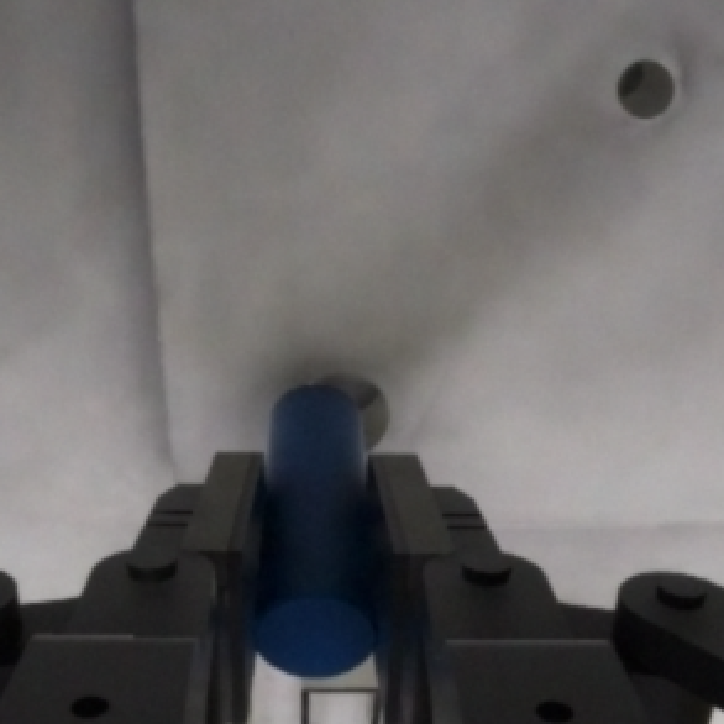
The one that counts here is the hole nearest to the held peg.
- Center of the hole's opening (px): (339, 418)
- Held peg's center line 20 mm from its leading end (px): (315, 496)
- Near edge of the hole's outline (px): (338, 374)
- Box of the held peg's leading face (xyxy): [269, 383, 362, 460]
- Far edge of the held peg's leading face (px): (317, 461)
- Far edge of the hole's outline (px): (340, 458)
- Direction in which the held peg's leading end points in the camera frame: [0.03, -0.58, 0.82]
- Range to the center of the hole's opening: 14.9 cm
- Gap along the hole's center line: 4.1 mm
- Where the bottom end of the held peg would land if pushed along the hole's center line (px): (315, 409)
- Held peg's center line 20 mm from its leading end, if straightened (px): (316, 498)
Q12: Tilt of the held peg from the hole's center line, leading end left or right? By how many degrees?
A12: 0.4 deg right
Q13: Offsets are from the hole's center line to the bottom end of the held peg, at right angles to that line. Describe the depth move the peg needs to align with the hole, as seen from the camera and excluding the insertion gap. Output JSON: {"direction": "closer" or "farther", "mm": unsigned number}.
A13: {"direction": "farther", "mm": 1.8}
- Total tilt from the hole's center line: 1.2 deg
